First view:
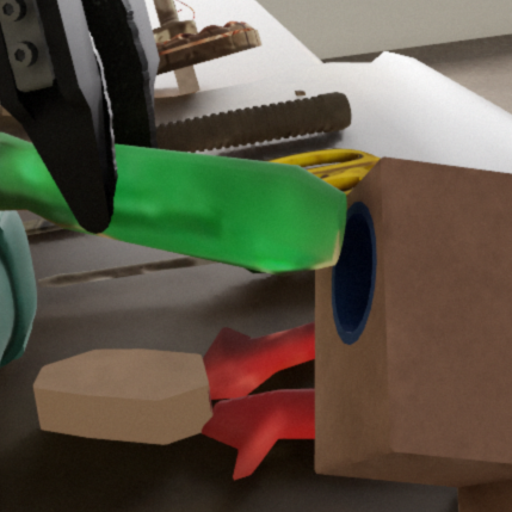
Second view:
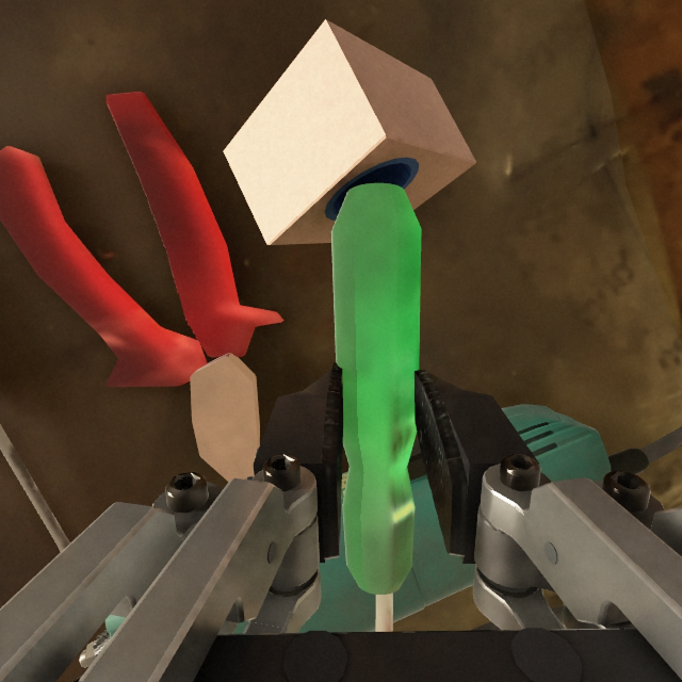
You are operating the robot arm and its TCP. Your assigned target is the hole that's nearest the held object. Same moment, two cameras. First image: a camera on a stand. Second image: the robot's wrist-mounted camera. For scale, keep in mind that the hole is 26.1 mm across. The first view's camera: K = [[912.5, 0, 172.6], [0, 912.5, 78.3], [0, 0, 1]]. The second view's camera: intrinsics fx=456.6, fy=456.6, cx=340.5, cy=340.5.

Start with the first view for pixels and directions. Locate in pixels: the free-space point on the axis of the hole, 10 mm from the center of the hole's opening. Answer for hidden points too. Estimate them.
[308, 266]

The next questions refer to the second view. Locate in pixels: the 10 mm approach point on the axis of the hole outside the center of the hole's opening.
[386, 220]

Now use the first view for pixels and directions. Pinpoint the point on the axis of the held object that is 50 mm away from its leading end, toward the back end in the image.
[131, 195]

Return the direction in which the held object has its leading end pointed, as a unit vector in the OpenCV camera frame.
[0.93, 0.10, -0.35]

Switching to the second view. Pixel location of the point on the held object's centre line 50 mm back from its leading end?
[377, 371]

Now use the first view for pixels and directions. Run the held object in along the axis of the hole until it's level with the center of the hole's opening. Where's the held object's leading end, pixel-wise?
[358, 231]

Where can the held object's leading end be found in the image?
[339, 228]

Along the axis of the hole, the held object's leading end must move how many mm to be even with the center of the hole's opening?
4.3 mm

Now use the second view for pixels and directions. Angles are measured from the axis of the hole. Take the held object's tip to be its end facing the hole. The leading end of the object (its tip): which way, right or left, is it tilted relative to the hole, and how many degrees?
Right, 25.9°

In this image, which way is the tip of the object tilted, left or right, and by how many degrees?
Right, 25.9 degrees

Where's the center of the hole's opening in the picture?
[371, 191]

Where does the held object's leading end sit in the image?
[375, 192]

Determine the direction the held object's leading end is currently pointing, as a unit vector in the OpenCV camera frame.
[-0.01, -1.00, 0.00]

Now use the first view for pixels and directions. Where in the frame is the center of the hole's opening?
[352, 271]

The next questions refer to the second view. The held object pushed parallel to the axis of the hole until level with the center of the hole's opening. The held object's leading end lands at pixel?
[368, 179]

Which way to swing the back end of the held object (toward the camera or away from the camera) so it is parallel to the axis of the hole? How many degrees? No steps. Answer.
Toward, 1.0°

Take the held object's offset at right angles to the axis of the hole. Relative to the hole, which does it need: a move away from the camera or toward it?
away

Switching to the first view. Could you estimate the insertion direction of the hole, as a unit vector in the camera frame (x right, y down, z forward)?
[0.99, 0.14, 0.09]
